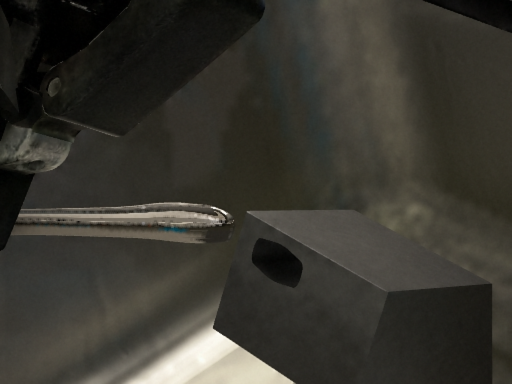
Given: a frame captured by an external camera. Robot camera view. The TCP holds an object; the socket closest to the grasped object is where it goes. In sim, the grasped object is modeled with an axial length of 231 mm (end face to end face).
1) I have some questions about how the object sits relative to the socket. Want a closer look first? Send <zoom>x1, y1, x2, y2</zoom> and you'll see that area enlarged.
<zoom>70, 80, 370, 380</zoom>
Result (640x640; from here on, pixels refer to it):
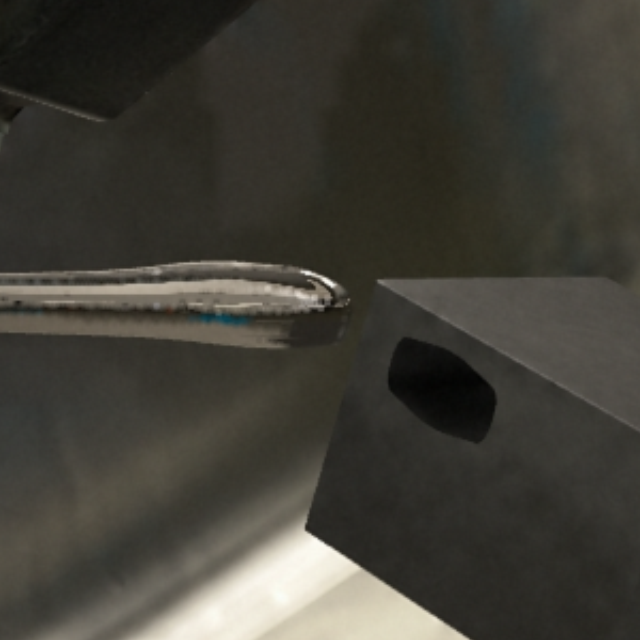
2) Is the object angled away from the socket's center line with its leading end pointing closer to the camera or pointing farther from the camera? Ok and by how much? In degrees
1° farther
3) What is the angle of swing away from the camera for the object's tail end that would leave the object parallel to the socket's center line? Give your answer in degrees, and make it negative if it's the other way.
1
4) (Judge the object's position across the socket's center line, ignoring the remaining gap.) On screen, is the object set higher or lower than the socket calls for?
higher
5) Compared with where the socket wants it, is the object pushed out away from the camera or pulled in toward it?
Pushed out
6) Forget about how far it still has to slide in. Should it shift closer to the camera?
Yes
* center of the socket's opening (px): [441, 389]
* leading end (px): [332, 304]
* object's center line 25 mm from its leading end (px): [220, 304]
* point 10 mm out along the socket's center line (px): [398, 391]
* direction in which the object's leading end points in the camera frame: [0.68, 0.02, 0.73]
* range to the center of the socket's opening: 50.1 cm
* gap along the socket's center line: 20 mm
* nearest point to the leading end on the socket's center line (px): [354, 393]
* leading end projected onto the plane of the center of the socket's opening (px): [419, 303]
